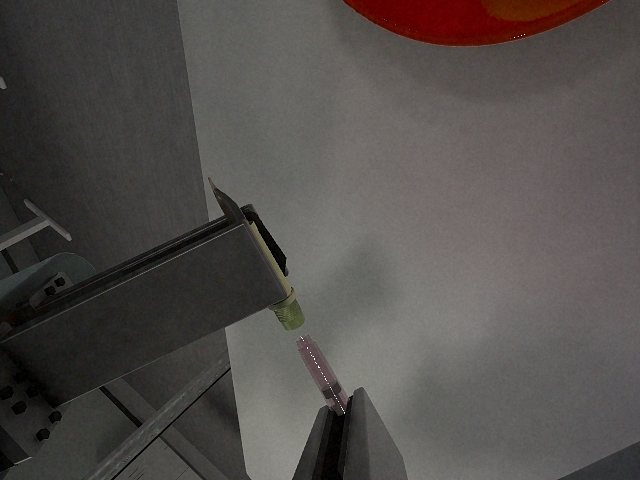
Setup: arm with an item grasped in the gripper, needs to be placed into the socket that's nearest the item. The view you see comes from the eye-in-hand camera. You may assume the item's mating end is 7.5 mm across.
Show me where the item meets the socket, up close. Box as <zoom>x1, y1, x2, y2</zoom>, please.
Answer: <zoom>220, 280, 350, 410</zoom>
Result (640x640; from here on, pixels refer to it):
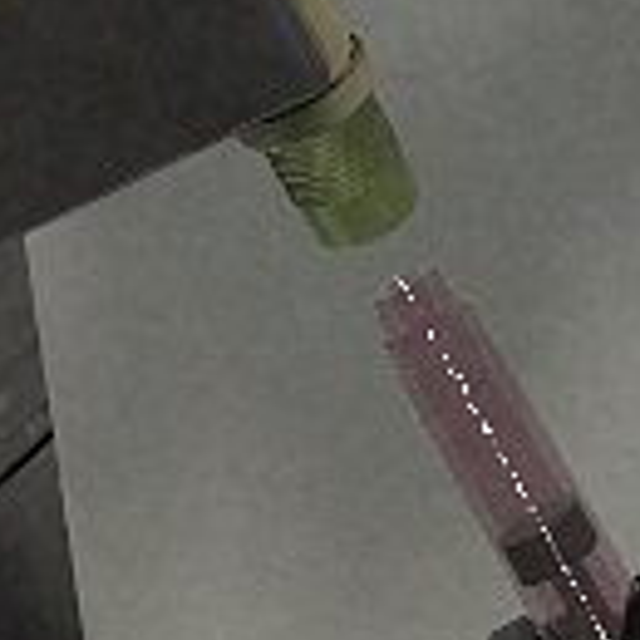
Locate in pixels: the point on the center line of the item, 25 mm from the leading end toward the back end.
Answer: (573, 583)
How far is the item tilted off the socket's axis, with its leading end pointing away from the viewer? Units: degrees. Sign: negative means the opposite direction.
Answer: 20
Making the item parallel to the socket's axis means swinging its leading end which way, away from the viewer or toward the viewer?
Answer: Toward
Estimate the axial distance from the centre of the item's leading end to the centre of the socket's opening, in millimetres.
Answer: 3.1 mm
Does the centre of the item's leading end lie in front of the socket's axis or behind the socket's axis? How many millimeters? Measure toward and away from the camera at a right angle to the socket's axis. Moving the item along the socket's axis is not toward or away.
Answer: In front, 5.4 mm
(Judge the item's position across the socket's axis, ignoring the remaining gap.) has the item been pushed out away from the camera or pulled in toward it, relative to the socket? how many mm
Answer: pulled in toward the camera, 5.4 mm
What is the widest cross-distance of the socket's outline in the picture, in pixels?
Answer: 98 px
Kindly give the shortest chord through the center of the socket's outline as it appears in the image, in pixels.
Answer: 44 px
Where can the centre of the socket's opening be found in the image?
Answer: (370, 215)
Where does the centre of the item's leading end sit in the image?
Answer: (402, 281)
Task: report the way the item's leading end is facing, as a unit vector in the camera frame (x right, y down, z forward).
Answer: [-0.50, -0.87, 0.01]
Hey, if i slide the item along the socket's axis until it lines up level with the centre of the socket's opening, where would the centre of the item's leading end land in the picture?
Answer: (383, 248)
